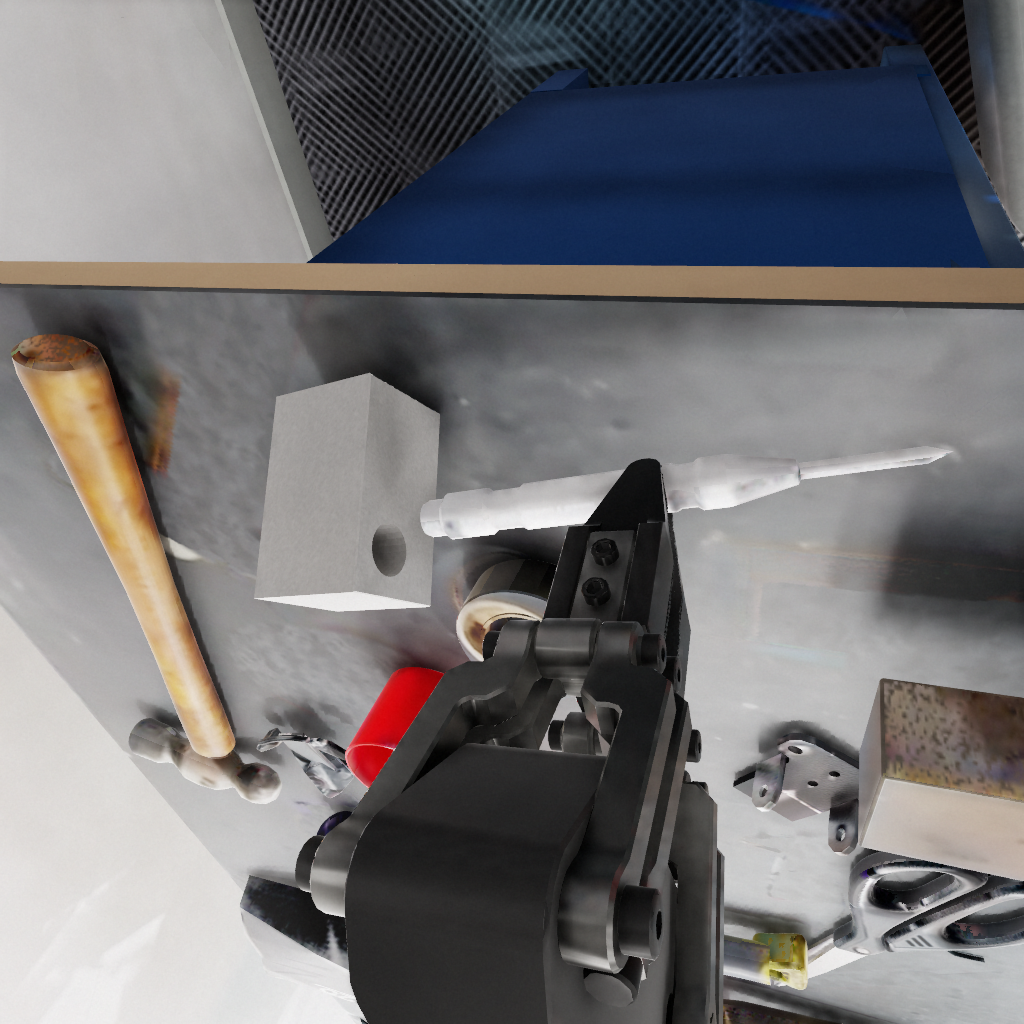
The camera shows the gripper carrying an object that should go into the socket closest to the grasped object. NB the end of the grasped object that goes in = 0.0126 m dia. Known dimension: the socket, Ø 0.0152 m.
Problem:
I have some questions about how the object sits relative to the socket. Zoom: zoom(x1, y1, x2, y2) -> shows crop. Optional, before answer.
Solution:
zoom(360, 370, 640, 650)
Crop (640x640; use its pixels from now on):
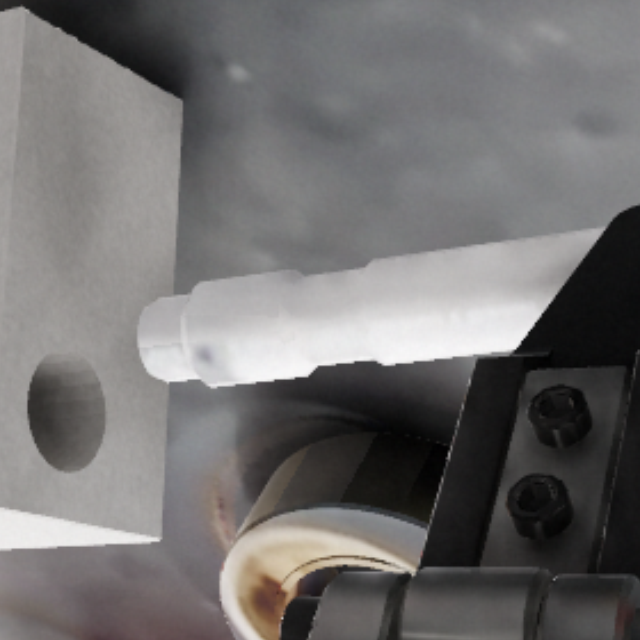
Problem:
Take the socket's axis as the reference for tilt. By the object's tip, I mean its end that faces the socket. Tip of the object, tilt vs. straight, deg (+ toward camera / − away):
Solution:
10°
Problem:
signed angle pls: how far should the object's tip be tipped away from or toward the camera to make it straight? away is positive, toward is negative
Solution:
+10°
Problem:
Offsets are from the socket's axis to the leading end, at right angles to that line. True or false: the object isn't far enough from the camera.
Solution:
False
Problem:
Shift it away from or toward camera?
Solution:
Toward
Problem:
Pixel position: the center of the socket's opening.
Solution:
(67, 410)
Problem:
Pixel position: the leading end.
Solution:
(151, 342)
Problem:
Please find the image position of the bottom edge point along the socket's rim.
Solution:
(74, 472)
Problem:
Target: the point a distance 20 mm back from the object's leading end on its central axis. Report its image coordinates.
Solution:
(304, 322)
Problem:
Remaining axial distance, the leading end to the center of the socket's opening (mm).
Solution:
11.4 mm
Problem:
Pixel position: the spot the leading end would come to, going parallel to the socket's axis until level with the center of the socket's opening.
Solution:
(77, 351)
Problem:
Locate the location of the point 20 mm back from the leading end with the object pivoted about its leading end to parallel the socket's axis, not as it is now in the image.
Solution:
(292, 324)
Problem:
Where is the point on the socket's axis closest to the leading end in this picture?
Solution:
(143, 403)
